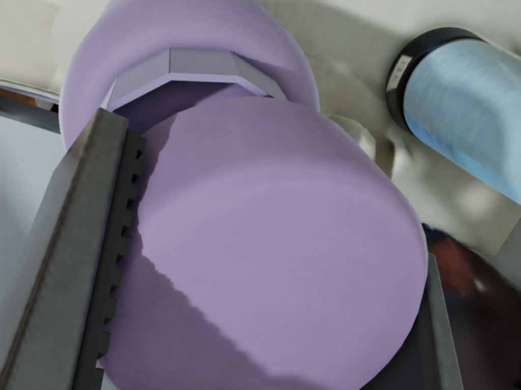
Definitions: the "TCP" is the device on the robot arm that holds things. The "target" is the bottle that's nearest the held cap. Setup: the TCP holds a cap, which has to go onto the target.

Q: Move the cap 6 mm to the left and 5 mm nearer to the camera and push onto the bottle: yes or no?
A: No. Tilt the cap's tail end 6° to the left and 6° nearer to the camera, pivoting on its leading end. Then make that move, and slide it straight on.
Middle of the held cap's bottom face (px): (237, 230)
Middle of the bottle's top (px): (200, 192)
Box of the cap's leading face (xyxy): [88, 93, 371, 336]
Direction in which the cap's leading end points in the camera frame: [-0.24, -0.50, 0.83]
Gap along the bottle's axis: 9 mm
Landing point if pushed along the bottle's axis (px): (233, 209)
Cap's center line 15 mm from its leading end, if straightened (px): (246, 272)
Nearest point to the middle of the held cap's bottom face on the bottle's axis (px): (202, 211)
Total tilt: 8°
